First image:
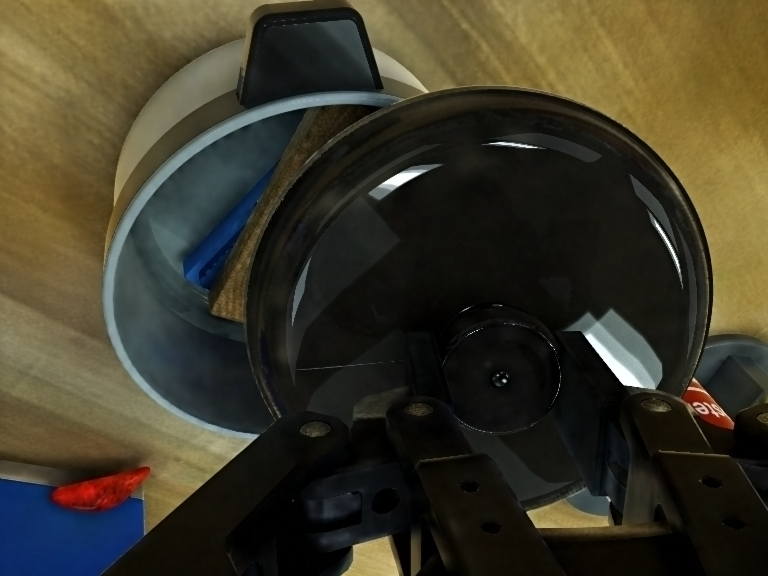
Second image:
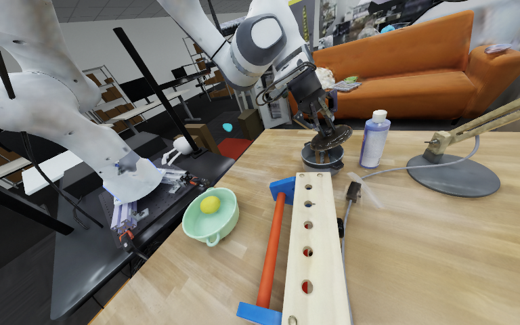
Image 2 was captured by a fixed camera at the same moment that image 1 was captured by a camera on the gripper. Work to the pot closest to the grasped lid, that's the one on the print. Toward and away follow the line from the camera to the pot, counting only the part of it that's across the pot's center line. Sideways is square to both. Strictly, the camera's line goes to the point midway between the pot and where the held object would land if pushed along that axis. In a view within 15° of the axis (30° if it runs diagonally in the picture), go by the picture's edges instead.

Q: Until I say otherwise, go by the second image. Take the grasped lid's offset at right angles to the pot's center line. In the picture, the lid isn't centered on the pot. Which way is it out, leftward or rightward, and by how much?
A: Rightward, 24 mm
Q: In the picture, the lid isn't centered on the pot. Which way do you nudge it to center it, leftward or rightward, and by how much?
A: Leftward, 24 mm
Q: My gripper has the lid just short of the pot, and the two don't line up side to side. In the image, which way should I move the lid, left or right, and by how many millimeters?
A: Left, 24 mm
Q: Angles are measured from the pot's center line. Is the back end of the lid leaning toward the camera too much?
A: No
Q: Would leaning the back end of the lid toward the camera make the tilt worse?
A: No
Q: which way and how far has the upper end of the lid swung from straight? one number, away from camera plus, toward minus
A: +5°
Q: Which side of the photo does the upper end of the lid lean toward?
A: The left.
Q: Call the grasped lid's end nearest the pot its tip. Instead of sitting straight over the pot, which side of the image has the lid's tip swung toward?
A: Right
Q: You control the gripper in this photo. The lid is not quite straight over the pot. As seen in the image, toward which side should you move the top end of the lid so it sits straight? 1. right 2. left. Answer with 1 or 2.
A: 1
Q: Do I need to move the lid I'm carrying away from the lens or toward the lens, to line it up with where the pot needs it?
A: I need to move it toward the lens.
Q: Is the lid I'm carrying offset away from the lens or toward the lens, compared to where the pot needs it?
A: It's offset away from the lens.
